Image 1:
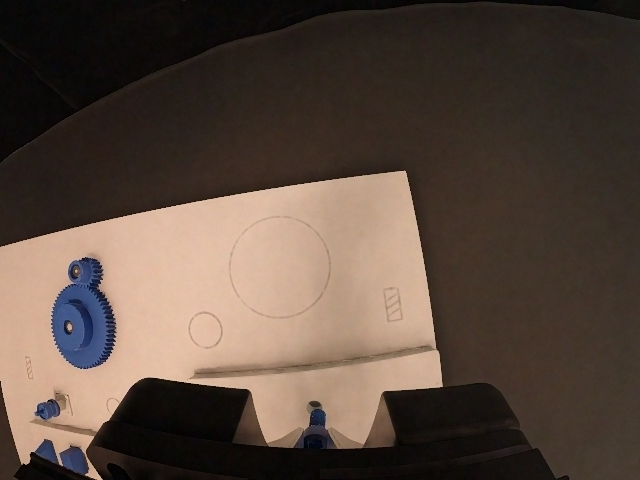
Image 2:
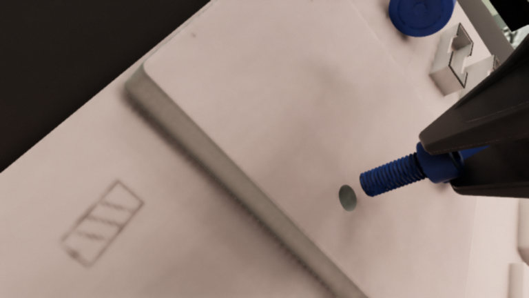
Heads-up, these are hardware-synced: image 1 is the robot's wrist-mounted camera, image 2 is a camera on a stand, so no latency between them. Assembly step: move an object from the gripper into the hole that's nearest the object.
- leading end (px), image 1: [318, 414]
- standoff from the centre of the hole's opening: 8.8 mm
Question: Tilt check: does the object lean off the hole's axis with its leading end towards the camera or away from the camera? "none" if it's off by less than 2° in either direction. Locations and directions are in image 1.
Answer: towards
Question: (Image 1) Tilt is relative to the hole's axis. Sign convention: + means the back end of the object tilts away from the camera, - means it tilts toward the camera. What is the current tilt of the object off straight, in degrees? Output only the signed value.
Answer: +11
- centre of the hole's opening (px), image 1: [314, 408]
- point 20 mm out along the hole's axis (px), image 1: [312, 420]
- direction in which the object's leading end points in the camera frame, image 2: [-0.71, 0.37, 0.60]
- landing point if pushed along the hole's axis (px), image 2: [345, 190]
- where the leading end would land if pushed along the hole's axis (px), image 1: [318, 409]
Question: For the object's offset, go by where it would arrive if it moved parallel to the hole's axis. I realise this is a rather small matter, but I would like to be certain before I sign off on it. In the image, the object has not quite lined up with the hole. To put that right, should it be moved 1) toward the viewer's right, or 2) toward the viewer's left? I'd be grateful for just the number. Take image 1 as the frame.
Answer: 2
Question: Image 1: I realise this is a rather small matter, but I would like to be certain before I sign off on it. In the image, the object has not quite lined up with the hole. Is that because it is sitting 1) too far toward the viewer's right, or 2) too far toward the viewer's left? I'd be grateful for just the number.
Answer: 1
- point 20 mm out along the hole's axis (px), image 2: [400, 185]
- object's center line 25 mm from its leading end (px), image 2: [443, 157]
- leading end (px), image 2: [366, 185]
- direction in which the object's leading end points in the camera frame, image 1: [0.05, -0.02, 1.00]
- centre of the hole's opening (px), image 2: [348, 198]
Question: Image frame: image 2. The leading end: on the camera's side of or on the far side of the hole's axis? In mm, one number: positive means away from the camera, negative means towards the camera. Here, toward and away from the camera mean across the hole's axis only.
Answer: -0.6
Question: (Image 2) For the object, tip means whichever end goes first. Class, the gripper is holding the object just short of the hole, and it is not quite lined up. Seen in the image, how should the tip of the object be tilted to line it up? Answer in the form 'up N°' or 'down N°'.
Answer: up 5°
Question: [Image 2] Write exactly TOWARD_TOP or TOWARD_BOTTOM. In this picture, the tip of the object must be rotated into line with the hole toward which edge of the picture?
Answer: TOWARD_TOP
